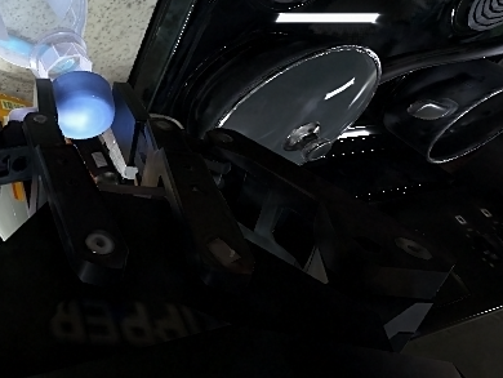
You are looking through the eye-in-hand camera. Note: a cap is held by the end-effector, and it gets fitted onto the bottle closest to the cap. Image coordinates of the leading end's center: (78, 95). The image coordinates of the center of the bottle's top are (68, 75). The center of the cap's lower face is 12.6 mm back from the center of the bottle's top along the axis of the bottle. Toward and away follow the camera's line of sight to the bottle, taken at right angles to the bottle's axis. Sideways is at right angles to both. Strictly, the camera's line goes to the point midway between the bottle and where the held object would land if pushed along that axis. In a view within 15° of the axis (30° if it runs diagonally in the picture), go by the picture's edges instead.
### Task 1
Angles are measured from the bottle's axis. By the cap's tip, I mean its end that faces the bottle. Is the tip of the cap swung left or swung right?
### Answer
It's swung right.

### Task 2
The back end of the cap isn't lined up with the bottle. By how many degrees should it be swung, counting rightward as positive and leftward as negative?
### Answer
+14°

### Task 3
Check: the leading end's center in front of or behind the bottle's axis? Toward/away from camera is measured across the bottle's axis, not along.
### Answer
Behind
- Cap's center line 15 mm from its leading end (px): (81, 118)
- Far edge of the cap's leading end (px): (89, 116)
